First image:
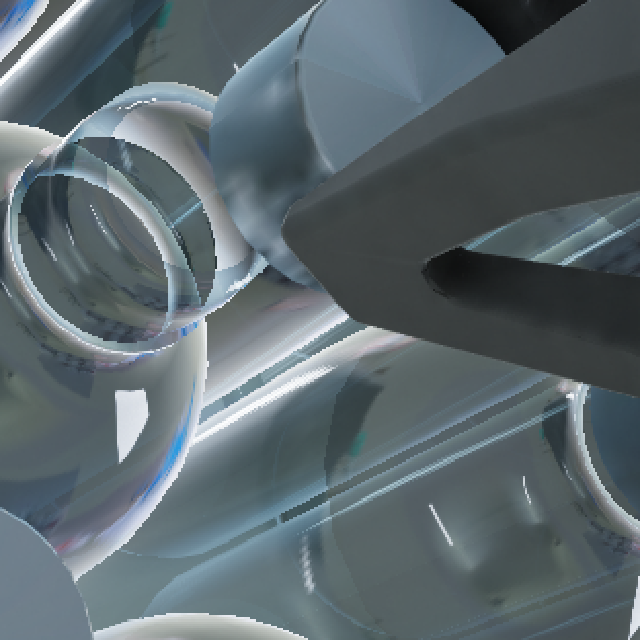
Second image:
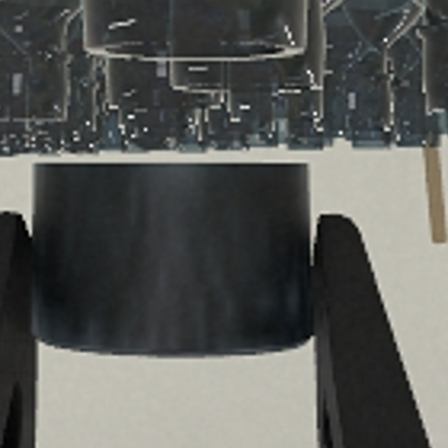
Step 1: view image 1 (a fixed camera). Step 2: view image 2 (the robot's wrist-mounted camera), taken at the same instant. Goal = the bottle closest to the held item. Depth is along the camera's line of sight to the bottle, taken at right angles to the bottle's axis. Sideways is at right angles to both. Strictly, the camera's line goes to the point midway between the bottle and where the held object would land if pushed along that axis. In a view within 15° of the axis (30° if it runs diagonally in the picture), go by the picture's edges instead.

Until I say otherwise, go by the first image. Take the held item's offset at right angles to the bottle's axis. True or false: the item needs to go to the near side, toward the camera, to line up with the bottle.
True

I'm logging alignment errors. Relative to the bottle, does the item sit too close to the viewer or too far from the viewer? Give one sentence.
It sits too far from the viewer.

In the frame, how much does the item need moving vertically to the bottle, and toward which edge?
7.7 mm, toward the top edge

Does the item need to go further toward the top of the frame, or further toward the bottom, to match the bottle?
Further toward the top
